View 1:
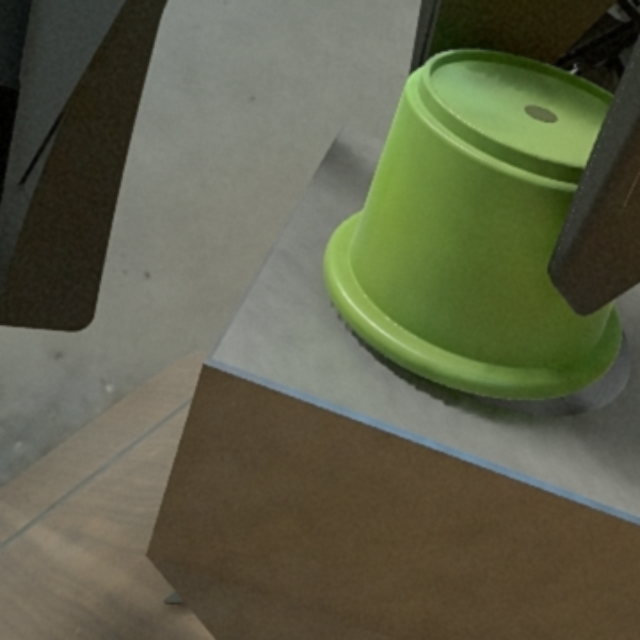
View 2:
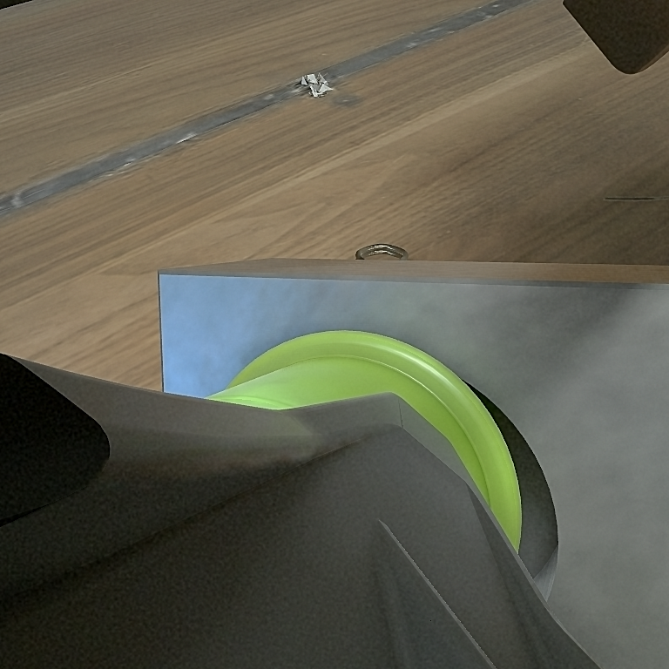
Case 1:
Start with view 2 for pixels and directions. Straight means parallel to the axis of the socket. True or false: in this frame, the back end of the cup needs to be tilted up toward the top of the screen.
False
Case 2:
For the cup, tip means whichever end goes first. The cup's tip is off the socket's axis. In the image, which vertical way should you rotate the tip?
Up
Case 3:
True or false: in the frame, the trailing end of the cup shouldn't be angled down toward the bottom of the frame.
False
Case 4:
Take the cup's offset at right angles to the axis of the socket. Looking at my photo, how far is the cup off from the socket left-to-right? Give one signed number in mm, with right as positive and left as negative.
-3.8 mm
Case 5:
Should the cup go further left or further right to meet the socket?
right
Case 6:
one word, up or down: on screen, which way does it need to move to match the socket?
down
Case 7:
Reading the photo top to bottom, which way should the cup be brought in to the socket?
Toward the bottom
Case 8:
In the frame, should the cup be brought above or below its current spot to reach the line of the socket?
Below
